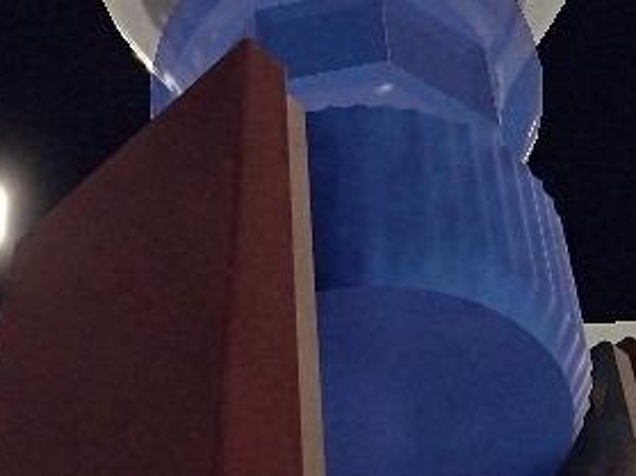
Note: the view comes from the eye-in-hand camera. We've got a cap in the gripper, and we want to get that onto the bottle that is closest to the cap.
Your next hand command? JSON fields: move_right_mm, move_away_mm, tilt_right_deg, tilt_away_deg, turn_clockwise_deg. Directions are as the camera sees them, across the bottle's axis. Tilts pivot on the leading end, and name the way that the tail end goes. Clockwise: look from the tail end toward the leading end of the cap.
{"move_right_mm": 0.0, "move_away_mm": -2.9, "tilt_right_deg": -1, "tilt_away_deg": -8, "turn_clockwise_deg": 0}

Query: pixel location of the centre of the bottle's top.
[353, 210]

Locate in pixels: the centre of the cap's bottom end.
[356, 271]

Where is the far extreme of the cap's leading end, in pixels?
[364, 413]

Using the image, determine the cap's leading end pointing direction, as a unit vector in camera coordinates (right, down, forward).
[-0.05, -0.65, 0.76]

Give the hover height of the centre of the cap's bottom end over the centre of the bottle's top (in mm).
3.6 mm

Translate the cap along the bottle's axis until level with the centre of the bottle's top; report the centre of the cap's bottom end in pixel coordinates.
[354, 243]
